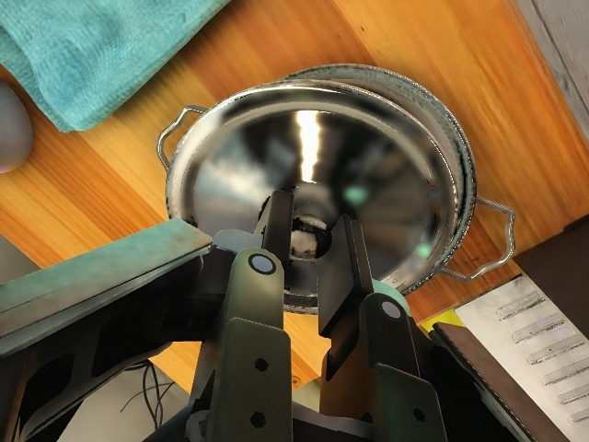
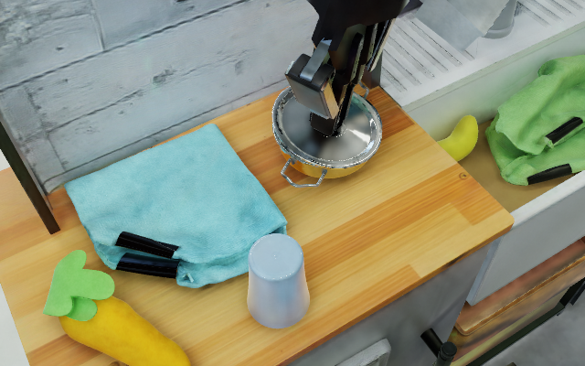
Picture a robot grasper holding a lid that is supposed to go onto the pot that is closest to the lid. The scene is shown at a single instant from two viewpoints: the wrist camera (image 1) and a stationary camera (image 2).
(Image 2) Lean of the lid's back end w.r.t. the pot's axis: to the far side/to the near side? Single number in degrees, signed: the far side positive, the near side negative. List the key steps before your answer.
Leading end at (326, 124)
10 mm back along its center line: (329, 117)
If it were straight, that would be at (327, 116)
The difference has a component of 0.3 px to the near side
At about 0.84 px/mm, that's 0.3 / 0.84 = 0.4 mm
Its back end leans asin(0.4 / 10) = 2° that way, so its leading end points to the far side
=> -2

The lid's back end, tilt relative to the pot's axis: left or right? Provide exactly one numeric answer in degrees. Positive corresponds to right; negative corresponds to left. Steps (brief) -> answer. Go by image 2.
Leading end at (326, 124)
10 mm back along its center line: (329, 117)
If it were straight, that would be at (327, 116)
The difference has a component of 2.6 px right
At about 1.16 px/mm, that's 2.6 / 1.16 = 2.2 mm
Its back end leans asin(2.2 / 10) = 13° that way, so its leading end points left
=> 13

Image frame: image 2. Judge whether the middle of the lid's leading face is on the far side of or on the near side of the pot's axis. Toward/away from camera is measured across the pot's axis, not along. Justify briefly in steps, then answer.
Image 2: leading end at (326, 124), pot at (327, 124)
Image 1: leading end at (307, 218), pot at (339, 206)
Let g be the gap along the axis, d the offset away from image 2's camera, and s the offset to the right in image 2
s ≈ -0.4 mm
In image 2 it looks -0.2 mm out along the axis: 0.69 g + 0.73 d = -0.2
In image 1 it looks -11.1 mm across the axis (right is positive): 1.0 d - 0.04 s = -11.1
Solving: g = 11.5 mm, d = -11.1 mm
=> Near side
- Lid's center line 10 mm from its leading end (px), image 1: (305, 237)
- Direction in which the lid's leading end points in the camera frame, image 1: [0.10, -0.63, 0.77]
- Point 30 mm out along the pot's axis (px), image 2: (328, 100)
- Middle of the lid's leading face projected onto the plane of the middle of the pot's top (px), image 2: (326, 133)
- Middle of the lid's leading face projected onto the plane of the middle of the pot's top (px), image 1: (309, 205)

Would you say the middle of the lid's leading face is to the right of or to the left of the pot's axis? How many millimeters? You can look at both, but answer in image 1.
Left, 11.2 mm

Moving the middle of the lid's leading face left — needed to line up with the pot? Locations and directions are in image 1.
No
